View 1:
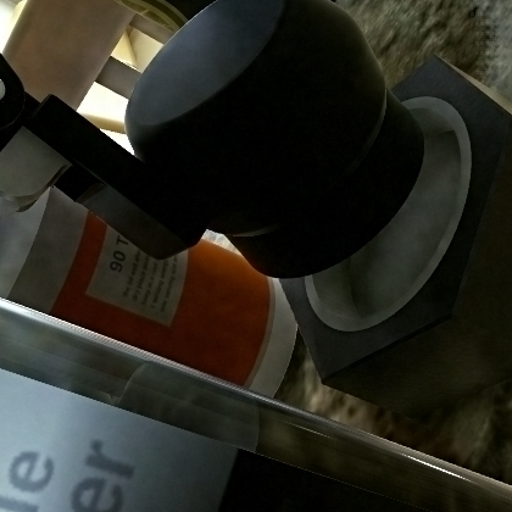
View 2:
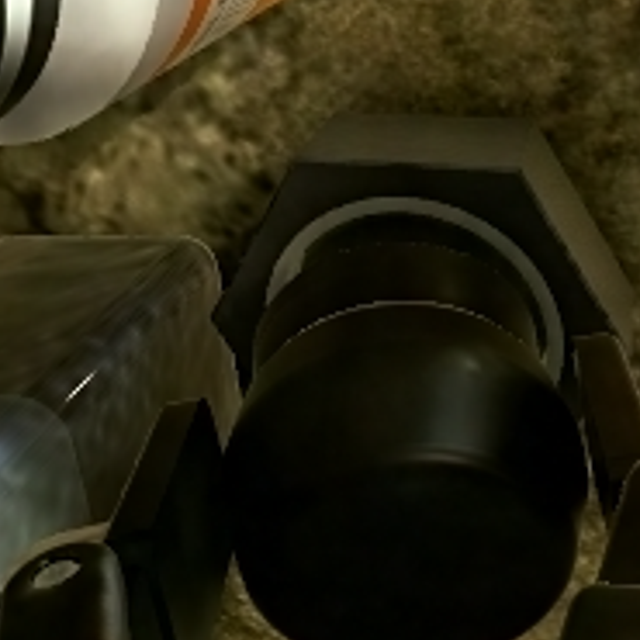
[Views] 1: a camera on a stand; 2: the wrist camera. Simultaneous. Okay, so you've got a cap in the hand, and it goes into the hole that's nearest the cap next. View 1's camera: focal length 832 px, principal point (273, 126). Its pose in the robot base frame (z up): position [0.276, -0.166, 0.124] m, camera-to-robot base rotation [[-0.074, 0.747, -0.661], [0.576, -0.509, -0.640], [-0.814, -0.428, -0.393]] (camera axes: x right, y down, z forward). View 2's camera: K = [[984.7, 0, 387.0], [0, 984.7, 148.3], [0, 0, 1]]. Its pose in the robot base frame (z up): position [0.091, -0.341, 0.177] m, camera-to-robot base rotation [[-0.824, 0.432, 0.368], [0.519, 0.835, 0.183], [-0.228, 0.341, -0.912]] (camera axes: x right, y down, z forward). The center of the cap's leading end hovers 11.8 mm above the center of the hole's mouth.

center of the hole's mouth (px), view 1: (379, 209)
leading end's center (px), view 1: (329, 187)
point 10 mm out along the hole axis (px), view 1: (343, 190)
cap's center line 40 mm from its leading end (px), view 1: (212, 59)
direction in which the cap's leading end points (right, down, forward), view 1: [0.60, 0.65, 0.46]
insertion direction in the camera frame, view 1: [0.81, 0.43, 0.39]
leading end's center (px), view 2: (395, 356)
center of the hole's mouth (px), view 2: (409, 337)
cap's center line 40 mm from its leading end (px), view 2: (410, 562)
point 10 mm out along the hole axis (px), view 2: (397, 367)
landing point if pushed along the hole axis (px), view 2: (409, 321)
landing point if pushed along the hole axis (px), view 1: (371, 208)

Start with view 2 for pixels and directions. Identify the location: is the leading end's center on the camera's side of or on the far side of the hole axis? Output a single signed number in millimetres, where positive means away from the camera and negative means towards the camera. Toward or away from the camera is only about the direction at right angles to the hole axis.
-3.2

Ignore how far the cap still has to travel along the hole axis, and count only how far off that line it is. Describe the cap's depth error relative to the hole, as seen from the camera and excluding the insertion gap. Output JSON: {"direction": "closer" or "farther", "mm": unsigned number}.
{"direction": "closer", "mm": 3.2}

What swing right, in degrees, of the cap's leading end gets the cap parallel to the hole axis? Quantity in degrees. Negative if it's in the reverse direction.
18

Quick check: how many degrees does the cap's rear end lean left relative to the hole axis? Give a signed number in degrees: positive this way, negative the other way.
-18

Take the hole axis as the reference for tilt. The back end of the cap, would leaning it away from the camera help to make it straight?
No
